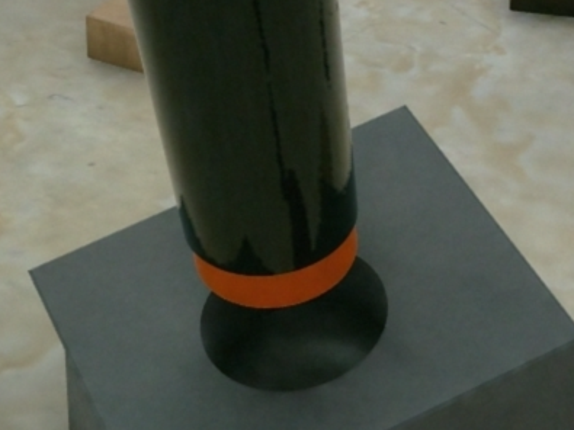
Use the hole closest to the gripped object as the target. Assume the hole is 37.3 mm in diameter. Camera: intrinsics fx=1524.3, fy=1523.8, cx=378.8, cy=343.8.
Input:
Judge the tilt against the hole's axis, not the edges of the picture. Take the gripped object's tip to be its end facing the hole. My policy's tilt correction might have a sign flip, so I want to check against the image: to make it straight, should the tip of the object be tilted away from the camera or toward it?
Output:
The tip should be tilted away from the camera.
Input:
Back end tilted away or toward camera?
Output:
away
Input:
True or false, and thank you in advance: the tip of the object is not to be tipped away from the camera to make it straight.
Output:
False
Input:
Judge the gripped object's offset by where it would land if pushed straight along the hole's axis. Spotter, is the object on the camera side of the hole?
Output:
No
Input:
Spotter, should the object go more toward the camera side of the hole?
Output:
Yes
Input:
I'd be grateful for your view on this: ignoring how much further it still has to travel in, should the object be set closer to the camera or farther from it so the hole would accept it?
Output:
closer
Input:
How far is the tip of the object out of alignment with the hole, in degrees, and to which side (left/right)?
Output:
4 degrees, left
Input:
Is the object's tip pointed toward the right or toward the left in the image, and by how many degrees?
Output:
Toward the left, 4°
